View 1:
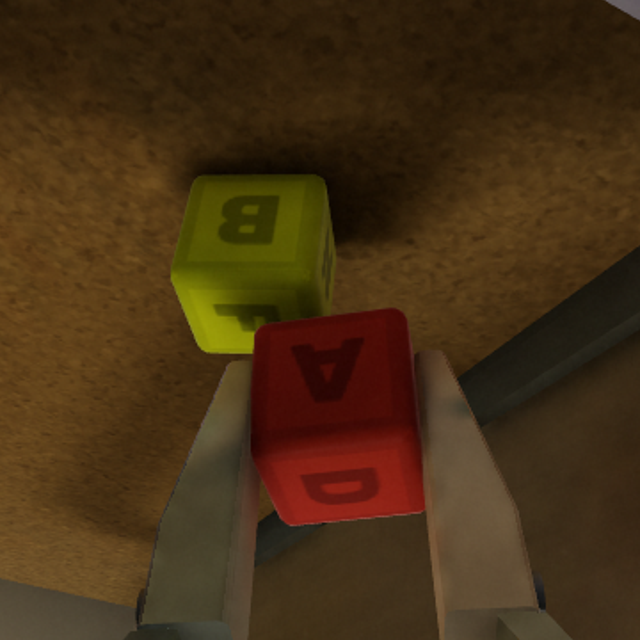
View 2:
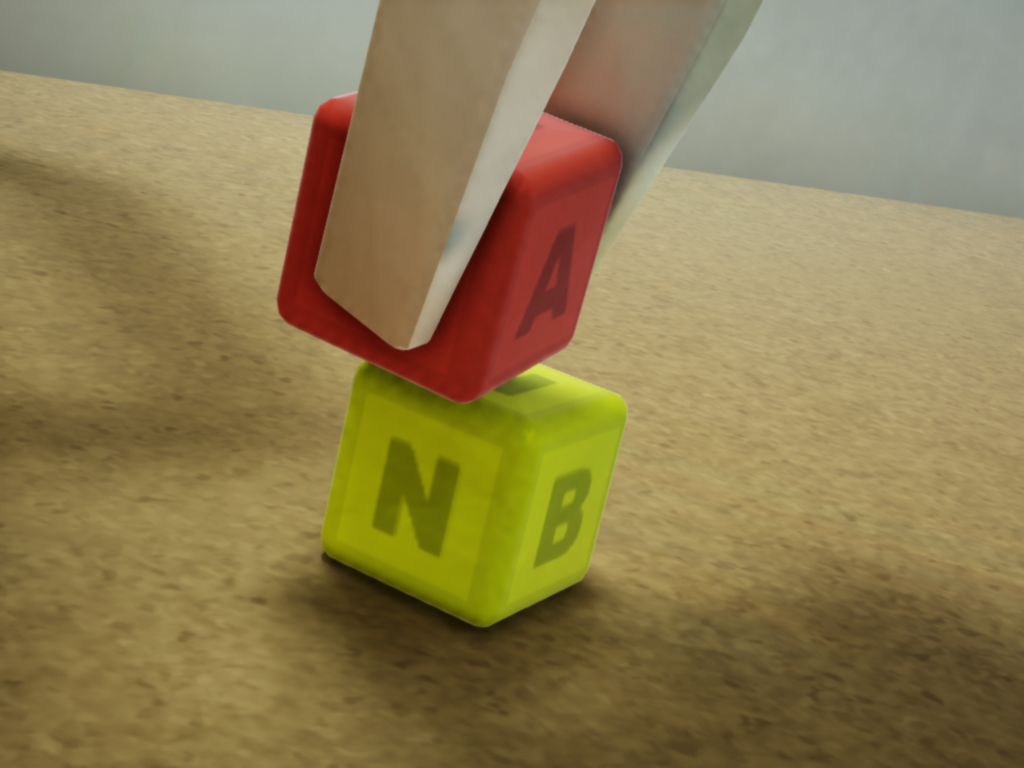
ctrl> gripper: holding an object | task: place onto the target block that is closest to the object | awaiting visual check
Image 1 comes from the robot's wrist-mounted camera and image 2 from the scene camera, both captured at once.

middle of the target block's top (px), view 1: (250, 320)
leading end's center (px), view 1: (340, 356)
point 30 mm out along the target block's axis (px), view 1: (231, 432)
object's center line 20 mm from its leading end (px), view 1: (342, 428)
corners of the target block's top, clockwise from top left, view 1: (169, 279), (308, 280), (323, 357), (200, 355)
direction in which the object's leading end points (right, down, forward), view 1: [-0.02, -0.75, 0.66]
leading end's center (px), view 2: (424, 337)
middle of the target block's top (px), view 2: (498, 375)
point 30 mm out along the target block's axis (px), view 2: (540, 193)
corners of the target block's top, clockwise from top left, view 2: (359, 355), (468, 331), (631, 394), (532, 426)
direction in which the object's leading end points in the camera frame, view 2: [-0.24, 0.88, 0.41]
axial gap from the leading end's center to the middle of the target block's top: 8.7 mm
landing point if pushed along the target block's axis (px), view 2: (412, 392)
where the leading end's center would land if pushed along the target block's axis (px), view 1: (343, 325)
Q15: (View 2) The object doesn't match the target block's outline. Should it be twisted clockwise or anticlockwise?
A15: clockwise
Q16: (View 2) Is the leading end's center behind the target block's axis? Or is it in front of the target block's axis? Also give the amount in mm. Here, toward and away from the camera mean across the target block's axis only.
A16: 18.8 mm in front
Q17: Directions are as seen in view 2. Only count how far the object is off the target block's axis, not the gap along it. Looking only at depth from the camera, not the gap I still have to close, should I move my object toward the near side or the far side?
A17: Toward the far side.
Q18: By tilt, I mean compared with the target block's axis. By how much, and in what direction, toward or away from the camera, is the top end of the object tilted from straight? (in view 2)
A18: 8° toward the camera
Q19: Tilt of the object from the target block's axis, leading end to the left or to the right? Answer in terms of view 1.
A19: left
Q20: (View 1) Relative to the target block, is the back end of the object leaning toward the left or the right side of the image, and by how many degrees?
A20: Toward the right side, 5 degrees
